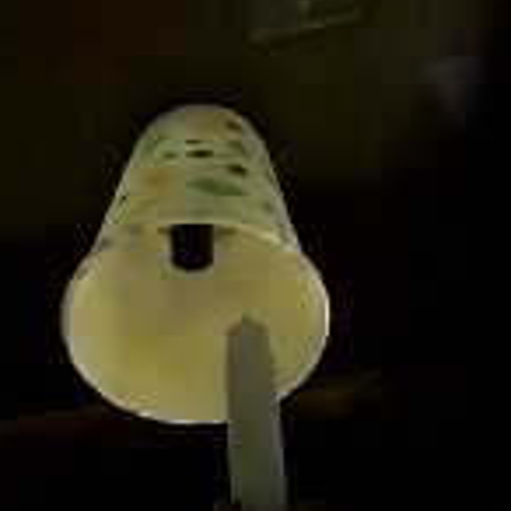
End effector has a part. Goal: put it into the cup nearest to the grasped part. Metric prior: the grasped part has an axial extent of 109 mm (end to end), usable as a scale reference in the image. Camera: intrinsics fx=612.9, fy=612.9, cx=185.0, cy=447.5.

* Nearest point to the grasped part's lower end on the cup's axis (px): (195, 337)
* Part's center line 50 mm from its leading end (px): (255, 458)

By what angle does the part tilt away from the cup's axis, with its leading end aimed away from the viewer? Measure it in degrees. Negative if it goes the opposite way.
-14
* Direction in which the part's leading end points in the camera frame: [-0.02, -0.91, 0.41]
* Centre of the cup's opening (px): (195, 337)
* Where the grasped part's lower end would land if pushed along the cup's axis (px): (245, 316)
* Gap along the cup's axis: 0.1 mm
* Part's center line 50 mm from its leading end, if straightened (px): (253, 435)

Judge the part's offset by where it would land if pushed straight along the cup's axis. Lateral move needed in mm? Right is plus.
-16.7 mm

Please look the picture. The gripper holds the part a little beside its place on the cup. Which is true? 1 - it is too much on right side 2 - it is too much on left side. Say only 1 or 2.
1
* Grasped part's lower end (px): (245, 317)

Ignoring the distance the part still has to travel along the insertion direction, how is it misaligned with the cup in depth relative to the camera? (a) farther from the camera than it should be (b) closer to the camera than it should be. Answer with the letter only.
b

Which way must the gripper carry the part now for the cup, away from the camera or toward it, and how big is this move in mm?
Away from the camera, 7.7 mm.
